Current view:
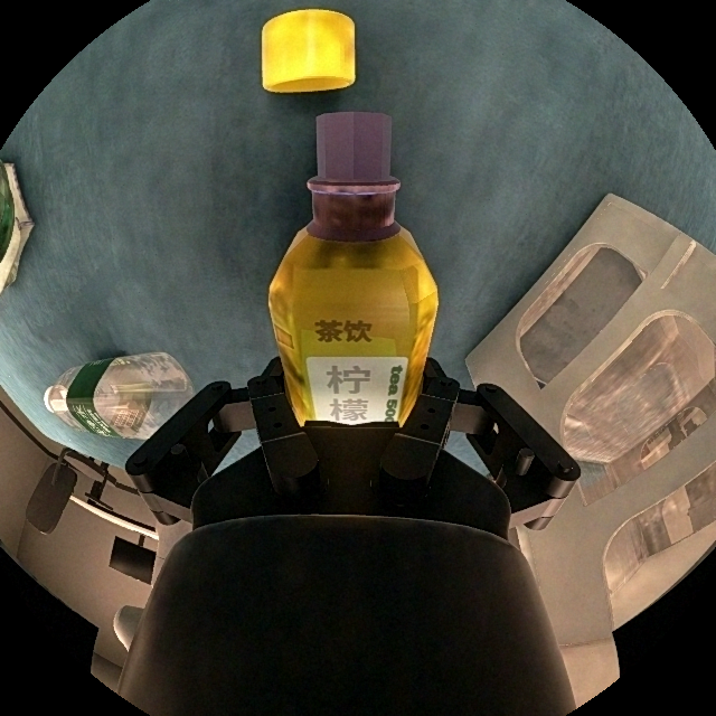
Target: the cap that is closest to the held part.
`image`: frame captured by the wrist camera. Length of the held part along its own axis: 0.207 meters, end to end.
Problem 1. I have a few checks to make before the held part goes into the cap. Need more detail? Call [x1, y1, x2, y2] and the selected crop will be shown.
[190, 40, 510, 360]
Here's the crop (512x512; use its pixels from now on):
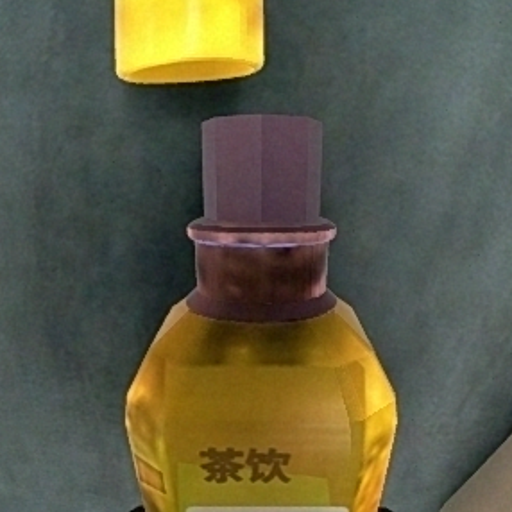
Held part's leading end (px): [262, 119]
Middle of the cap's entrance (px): [189, 72]
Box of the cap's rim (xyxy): [126, 60, 253, 82]
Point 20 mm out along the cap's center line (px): [192, 158]
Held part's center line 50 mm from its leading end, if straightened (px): [262, 331]
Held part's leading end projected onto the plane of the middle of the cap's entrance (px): [262, 68]
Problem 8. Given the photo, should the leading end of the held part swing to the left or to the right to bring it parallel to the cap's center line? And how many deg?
0 deg
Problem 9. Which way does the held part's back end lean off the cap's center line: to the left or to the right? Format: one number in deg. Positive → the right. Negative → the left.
0
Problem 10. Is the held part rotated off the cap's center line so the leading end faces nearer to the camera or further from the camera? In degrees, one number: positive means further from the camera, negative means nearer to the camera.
1
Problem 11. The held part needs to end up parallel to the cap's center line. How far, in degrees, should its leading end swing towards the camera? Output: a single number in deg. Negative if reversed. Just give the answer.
1
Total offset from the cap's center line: 15 mm
